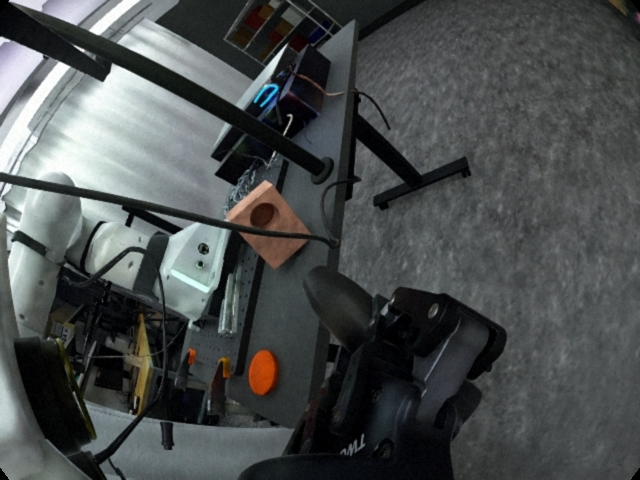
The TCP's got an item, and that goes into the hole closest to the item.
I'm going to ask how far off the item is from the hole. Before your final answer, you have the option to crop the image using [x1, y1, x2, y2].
[230, 170, 400, 340]
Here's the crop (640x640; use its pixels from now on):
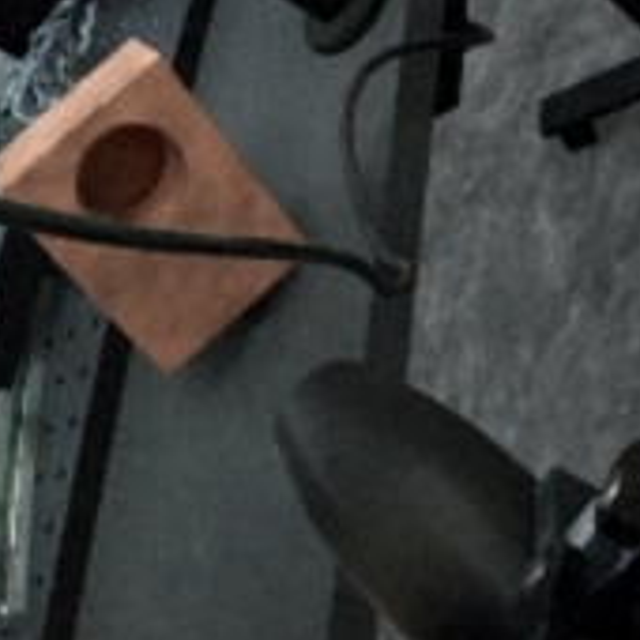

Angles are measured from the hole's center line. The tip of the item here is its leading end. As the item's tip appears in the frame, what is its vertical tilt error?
Tip tilted up

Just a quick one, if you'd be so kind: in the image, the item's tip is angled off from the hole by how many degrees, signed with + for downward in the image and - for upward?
-15°

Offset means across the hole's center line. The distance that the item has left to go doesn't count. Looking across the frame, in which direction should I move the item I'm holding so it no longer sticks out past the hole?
To the right.

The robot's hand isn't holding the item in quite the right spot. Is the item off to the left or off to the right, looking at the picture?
It's off to the left.

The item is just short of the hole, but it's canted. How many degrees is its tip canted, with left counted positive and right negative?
+13°

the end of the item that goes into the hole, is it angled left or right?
left
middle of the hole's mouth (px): (132, 180)
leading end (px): (316, 403)
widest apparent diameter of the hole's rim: 116 px
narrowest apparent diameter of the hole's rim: 109 px
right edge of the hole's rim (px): (188, 172)
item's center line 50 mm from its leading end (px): (474, 563)
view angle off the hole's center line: 22°
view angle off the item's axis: 57°
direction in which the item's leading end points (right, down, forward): [-0.60, -0.53, 0.60]
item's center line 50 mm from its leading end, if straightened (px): (435, 534)
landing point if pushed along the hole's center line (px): (125, 186)
